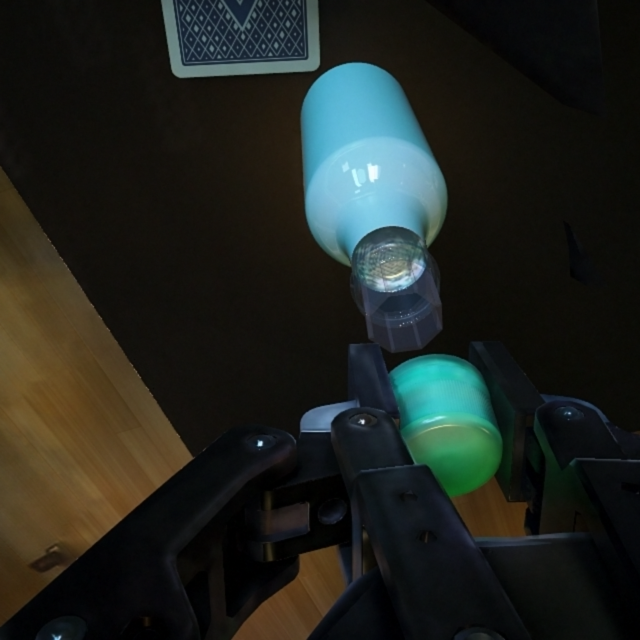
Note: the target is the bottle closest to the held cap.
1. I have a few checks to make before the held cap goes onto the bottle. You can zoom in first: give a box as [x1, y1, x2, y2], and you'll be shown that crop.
[270, 220, 570, 520]
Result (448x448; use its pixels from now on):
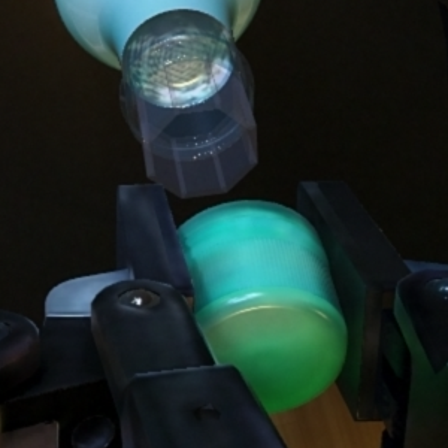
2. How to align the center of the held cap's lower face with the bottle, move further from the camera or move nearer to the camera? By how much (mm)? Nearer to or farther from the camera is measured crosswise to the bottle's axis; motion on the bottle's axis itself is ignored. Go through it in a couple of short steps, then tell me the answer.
Leading end at [240, 264], bottle at [200, 151]
Gap along the axis ≈ 24.1 mm
Pushed straight on, it lands at [217, 172]
Its miss has a component of 24.0 px further from the camera
Scale that way ≈ 4.62 px/mm
Offset = 24.0 / 4.62 = 5.2 mm
So: 5.2 mm nearer
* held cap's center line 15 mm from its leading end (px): [257, 333]
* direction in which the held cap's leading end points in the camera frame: [-0.03, -0.57, 0.82]
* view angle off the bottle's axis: 36°
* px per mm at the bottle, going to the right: 5.9
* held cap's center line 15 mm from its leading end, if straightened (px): [258, 333]
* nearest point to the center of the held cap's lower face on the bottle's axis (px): [222, 242]
